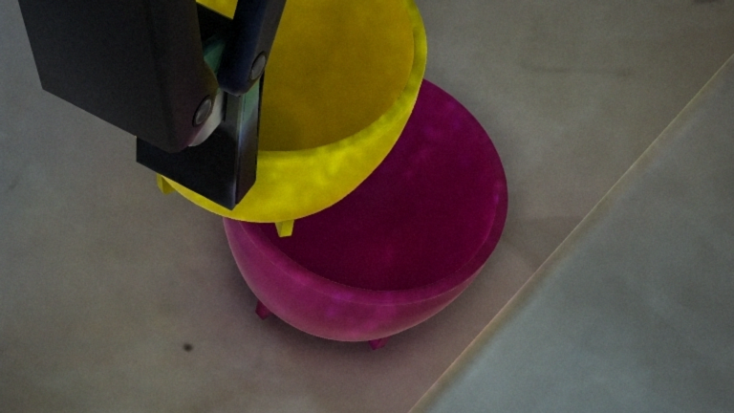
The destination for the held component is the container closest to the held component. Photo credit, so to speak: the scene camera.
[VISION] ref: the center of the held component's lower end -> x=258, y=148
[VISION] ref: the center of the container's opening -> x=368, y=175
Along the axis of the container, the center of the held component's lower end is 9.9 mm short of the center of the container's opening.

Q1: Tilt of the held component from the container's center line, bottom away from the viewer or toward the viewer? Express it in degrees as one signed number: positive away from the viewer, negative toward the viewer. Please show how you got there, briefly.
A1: Bottom at x=258, y=148
20 mm back along its center line: x=265, y=84
If it were straight, that would be at x=277, y=89
The difference has a component of 1.2 px away from the viewer
At about 4.15 px/mm, that's 1.2 / 4.15 = 0.3 mm
Its back end leans asin(0.3 / 20) = 1° that way, so its bottom points toward the viewer
Answer: -1
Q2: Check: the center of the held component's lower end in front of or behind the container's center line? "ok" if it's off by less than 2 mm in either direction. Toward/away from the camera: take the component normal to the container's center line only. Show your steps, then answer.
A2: Bottom at x=258, y=148, container at x=368, y=175
Gap along the axis ≈ 9.9 mm
Pushed straight in, it lands at x=249, y=175
Its miss has a component of 41.2 px toward the viewer
Scale that way ≈ 4.01 px/mm
Offset = 41.2 / 4.01 = 10.3 mm
Answer: in front
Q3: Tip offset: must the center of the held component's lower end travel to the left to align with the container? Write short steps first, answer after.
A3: Bottom at x=258, y=148, container at x=368, y=175
Gap along the axis ≈ 9.9 mm
Pushed straight in, it lands at x=249, y=175
Its miss has a component of 112.2 px to the left
Scale that way ≈ 4.96 px/mm
Offset = 112.2 / 4.96 = 22.6 mm
Answer: no
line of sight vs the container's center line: 37°
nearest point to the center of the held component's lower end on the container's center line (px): x=379, y=148
